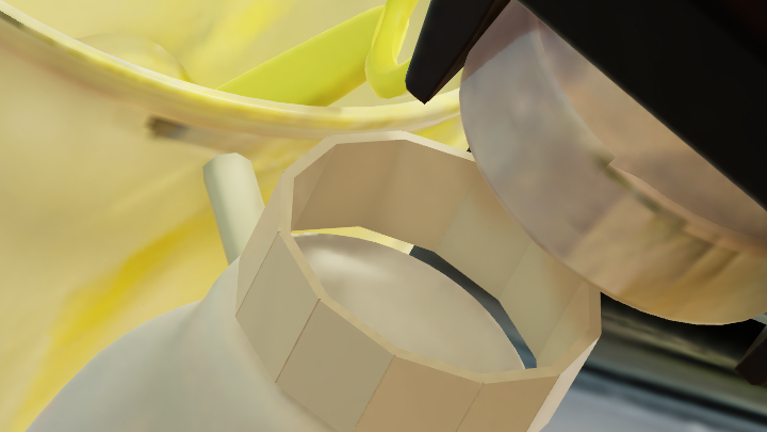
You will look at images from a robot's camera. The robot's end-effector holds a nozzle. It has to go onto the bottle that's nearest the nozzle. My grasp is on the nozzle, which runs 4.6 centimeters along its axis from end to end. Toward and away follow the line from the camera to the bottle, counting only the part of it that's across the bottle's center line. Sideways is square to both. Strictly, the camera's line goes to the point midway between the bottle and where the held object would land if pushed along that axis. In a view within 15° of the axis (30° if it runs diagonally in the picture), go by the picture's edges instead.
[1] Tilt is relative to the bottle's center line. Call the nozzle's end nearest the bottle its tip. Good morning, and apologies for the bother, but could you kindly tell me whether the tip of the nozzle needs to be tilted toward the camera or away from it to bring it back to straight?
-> Toward
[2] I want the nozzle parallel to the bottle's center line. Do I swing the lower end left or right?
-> right
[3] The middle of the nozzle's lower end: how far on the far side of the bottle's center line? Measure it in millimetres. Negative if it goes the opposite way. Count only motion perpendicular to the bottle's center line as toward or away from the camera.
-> +11.2
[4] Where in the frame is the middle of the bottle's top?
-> (441, 253)
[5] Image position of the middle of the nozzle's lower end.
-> (631, 168)
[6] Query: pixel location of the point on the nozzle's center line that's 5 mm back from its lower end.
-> (654, 141)
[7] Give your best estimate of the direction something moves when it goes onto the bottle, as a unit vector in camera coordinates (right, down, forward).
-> [-0.32, 0.70, 0.64]
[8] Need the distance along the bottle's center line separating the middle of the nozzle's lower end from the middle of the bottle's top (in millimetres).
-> 14.6 mm
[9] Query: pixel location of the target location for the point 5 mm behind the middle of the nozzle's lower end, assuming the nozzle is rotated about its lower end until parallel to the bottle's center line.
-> (650, 135)
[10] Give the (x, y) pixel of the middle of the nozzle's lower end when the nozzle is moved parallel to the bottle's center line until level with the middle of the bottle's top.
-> (577, 260)
